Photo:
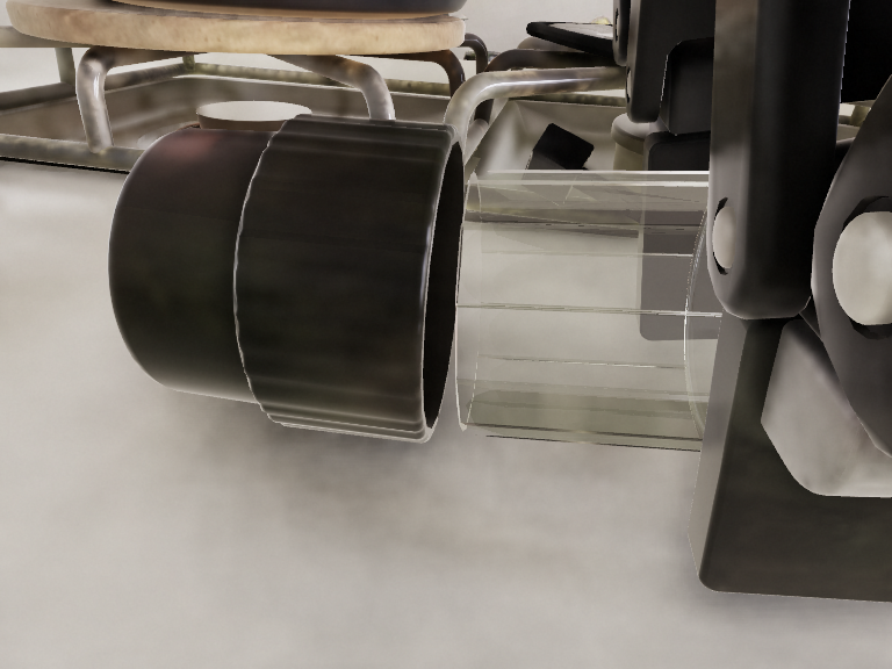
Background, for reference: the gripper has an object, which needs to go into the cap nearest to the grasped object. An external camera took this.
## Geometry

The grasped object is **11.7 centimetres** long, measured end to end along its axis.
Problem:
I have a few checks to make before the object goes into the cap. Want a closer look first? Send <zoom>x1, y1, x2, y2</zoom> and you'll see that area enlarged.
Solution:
<zoom>352, 0, 892, 540</zoom>
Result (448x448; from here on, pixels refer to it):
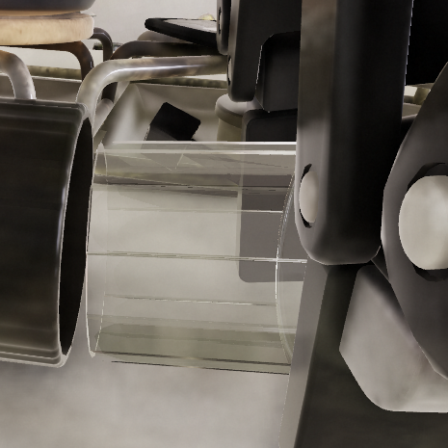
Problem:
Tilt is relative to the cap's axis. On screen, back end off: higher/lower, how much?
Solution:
Higher, 3°
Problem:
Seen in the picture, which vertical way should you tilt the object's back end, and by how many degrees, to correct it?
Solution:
Down, 3°
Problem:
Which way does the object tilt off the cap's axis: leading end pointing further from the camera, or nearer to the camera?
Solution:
further
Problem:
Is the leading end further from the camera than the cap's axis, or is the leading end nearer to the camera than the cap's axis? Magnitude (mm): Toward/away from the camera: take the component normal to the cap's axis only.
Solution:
2 mm further
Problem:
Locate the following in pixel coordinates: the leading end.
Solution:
x=98, y=251
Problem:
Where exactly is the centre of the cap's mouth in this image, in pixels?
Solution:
x=78, y=238
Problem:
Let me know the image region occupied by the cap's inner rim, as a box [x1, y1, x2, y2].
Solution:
[58, 119, 92, 355]
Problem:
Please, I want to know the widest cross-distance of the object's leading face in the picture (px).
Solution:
215
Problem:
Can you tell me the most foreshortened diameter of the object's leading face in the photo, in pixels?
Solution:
20
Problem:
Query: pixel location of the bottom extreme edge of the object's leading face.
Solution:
x=93, y=357
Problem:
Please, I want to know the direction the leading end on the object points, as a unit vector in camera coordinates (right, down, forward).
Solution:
[-0.99, -0.05, 0.13]
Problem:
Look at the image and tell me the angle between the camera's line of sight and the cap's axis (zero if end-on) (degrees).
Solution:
84
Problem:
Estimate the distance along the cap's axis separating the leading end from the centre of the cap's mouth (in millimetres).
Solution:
3
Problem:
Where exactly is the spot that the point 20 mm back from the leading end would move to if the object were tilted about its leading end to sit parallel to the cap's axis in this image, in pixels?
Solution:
x=216, y=263
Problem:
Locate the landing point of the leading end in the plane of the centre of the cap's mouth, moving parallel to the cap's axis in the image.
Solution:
x=78, y=249
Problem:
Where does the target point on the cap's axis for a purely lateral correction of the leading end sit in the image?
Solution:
x=98, y=240
